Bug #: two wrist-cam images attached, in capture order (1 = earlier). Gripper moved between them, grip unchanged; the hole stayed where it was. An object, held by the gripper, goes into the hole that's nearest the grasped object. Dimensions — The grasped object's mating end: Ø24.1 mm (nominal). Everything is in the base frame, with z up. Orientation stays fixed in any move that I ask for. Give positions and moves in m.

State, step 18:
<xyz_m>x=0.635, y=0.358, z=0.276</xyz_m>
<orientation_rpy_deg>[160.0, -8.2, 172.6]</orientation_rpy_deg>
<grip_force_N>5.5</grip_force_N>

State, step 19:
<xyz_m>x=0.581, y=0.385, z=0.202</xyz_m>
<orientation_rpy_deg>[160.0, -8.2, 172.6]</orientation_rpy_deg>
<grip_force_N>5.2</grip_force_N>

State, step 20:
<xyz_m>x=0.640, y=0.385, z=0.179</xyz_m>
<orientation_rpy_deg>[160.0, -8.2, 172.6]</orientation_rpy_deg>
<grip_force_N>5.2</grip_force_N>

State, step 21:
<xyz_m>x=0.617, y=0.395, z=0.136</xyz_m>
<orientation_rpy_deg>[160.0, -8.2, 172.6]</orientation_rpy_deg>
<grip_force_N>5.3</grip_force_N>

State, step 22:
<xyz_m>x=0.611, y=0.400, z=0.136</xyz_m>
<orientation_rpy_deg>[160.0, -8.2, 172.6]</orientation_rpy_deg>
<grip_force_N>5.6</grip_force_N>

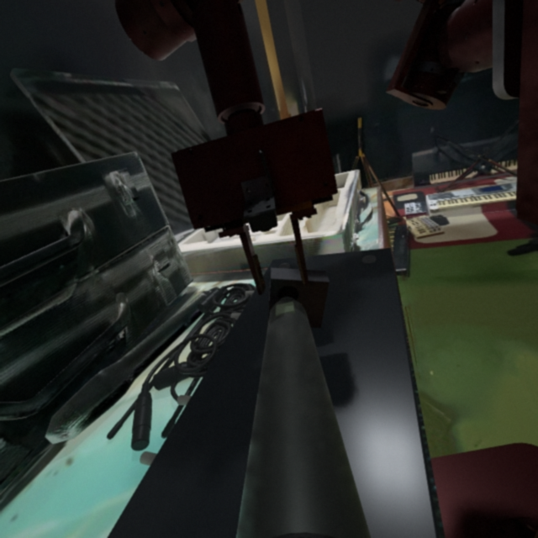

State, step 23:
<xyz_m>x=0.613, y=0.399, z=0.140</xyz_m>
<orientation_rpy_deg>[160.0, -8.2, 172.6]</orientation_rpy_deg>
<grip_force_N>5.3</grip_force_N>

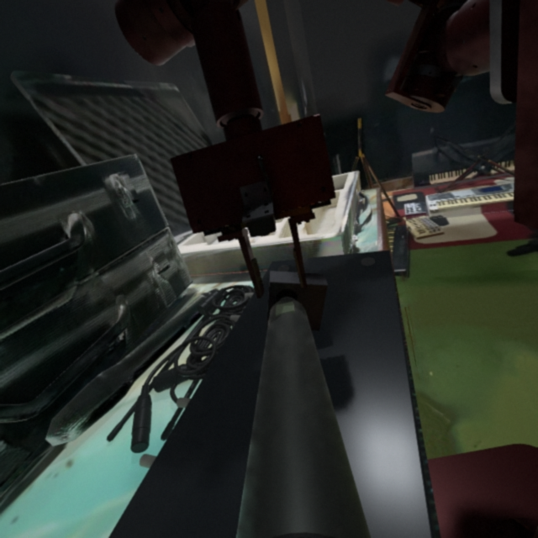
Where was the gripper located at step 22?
x=0.611, y=0.400, z=0.136
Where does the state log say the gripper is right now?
x=0.613, y=0.399, z=0.140
